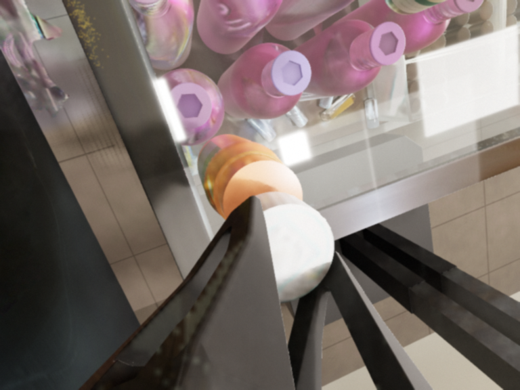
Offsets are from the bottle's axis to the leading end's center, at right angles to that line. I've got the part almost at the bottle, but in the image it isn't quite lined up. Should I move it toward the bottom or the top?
top
